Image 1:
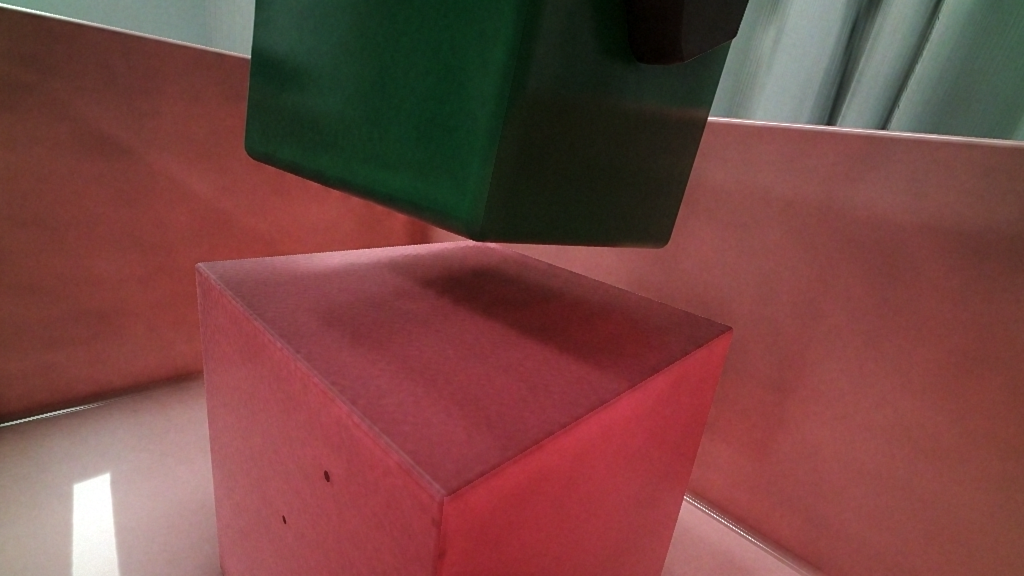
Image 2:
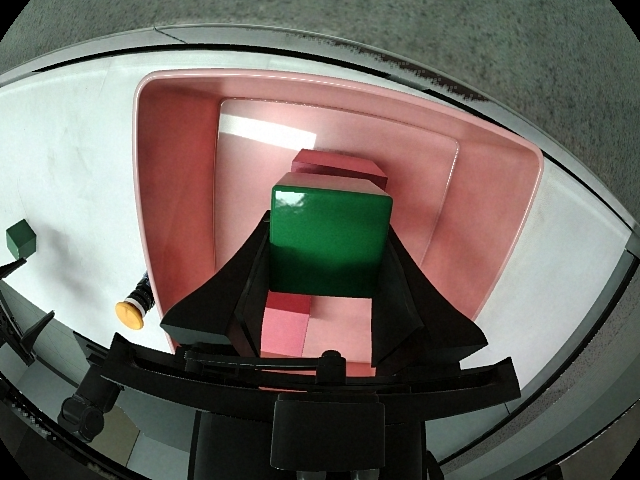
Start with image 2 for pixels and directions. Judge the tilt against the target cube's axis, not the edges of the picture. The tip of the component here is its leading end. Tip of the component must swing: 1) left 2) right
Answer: 2
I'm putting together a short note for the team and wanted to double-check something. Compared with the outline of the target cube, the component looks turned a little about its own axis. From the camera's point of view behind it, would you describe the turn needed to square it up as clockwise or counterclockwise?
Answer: Clockwise
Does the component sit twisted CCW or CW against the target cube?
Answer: It sits twisted 4° CCW.
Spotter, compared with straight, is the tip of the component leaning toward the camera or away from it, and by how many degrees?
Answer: Away from the camera, 5°
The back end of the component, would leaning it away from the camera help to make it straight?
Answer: Yes
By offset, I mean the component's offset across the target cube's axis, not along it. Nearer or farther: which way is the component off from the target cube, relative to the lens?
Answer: Nearer
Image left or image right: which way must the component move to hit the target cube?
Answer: Image right
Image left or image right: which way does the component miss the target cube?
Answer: Image left
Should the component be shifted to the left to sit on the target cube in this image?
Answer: No
